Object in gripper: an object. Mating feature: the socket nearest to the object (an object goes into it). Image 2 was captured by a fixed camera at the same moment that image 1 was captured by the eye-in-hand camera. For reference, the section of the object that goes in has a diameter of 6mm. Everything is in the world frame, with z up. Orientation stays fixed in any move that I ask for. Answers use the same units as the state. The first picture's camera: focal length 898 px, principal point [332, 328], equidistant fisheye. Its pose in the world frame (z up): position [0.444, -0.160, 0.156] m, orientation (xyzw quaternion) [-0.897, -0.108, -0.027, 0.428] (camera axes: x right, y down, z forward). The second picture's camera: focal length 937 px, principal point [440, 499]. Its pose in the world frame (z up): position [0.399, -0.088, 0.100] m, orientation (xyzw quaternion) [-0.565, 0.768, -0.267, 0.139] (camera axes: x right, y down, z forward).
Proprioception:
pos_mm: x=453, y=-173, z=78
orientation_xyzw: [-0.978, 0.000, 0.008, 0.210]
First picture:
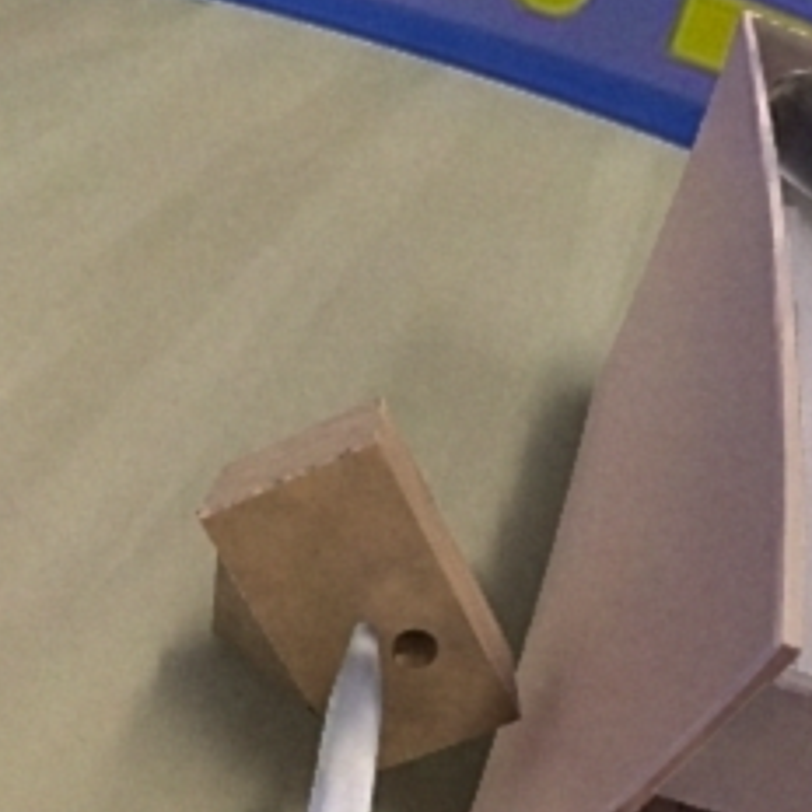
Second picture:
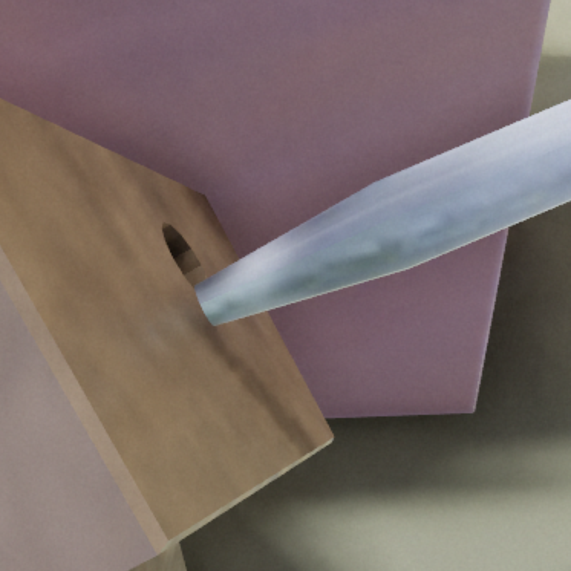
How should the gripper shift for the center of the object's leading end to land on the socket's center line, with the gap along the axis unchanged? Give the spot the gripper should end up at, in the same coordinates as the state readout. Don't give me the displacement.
x=460, y=-174, z=76
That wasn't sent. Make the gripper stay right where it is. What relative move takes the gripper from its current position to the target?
x=0, y=0, z=0
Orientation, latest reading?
[-0.978, 0.000, 0.008, 0.210]
